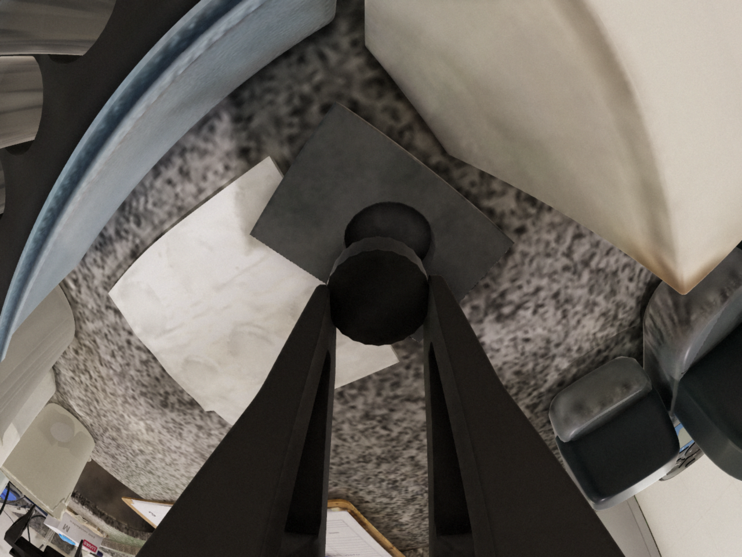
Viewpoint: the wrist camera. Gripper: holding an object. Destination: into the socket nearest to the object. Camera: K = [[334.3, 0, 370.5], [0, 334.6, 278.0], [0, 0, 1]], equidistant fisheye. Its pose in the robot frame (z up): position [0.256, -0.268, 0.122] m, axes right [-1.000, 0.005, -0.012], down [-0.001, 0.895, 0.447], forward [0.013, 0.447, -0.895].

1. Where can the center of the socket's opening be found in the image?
(388, 247)
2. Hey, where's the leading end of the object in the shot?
(378, 280)
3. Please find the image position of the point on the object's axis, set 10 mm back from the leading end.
(378, 297)
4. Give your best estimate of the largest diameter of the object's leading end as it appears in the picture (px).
95 px
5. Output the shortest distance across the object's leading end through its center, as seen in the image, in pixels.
87 px
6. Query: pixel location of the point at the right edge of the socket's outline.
(435, 244)
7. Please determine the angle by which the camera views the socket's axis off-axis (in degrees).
21°
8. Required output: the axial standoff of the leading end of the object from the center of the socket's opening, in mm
10.9 mm
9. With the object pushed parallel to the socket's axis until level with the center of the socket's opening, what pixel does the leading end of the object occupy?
(378, 264)
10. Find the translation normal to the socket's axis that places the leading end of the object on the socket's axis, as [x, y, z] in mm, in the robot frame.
[-3.2, -5.5, 0.0]
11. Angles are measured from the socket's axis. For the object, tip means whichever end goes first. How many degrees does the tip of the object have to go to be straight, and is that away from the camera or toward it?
4°, toward the camera
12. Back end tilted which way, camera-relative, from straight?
Toward the camera.
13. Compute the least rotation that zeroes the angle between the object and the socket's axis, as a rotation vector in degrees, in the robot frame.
[-4, 0, 0]
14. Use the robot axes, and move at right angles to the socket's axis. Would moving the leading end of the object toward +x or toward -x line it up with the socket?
-x
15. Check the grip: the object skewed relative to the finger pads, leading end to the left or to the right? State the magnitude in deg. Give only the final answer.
0°
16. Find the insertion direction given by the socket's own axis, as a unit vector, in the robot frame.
[0.00, 0.00, -1.00]
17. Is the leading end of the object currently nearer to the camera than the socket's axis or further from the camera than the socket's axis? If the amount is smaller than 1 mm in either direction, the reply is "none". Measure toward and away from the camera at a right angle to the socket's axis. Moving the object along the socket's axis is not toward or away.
further
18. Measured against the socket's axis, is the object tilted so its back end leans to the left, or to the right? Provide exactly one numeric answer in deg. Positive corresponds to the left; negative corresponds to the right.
0
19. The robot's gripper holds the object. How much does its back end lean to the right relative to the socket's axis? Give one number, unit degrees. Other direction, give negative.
0
